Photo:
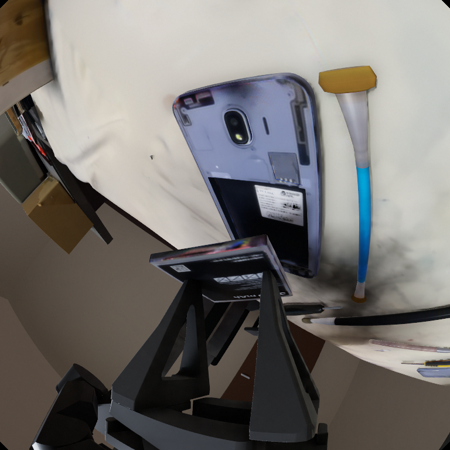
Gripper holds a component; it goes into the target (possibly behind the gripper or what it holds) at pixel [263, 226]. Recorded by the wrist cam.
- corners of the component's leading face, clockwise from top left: (149, 253), (266, 233), (292, 289), (215, 296)
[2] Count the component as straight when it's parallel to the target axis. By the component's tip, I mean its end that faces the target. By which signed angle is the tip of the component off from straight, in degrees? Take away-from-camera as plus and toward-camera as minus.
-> +6°
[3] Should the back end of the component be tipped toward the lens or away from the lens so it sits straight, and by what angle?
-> Away from the lens, 6°
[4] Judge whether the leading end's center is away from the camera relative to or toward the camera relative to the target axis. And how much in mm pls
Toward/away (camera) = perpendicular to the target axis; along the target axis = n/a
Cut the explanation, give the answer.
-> toward, 1.8 mm
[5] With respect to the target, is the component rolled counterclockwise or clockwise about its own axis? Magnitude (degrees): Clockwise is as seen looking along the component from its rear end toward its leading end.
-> counterclockwise, 4 deg
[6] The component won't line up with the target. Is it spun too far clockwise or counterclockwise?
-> It's spun 4° too far counterclockwise.
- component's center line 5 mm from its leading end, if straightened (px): (228, 282)
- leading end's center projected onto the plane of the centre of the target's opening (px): (263, 224)
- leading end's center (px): (232, 276)
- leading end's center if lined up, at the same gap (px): (232, 277)
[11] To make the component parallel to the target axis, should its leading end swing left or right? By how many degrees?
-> right, 27 deg
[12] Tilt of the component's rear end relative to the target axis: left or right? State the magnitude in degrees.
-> right, 27 deg
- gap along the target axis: 43.1 mm
